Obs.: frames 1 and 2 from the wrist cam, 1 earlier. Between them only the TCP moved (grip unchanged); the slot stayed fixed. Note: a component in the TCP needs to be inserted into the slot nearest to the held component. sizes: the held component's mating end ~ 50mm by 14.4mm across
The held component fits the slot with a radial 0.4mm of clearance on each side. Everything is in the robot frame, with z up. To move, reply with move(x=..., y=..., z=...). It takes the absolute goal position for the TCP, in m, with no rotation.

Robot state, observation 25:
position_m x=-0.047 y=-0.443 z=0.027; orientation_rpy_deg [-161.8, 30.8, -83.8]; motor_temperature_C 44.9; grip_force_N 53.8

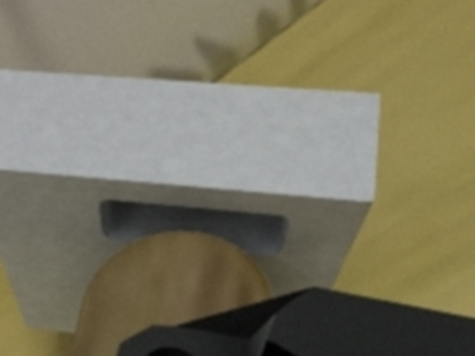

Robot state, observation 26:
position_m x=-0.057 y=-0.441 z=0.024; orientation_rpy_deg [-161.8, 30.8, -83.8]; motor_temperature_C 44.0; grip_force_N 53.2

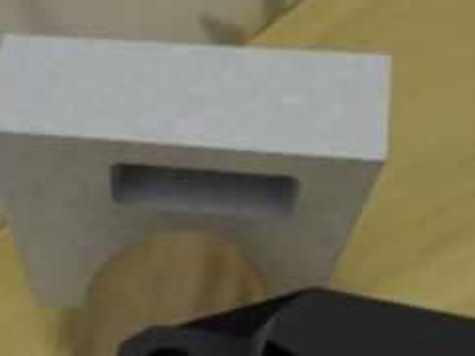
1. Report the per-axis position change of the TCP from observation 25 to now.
x=-0.010 y=0.002 z=-0.003
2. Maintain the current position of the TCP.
move(x=-0.057, y=-0.441, z=0.024)
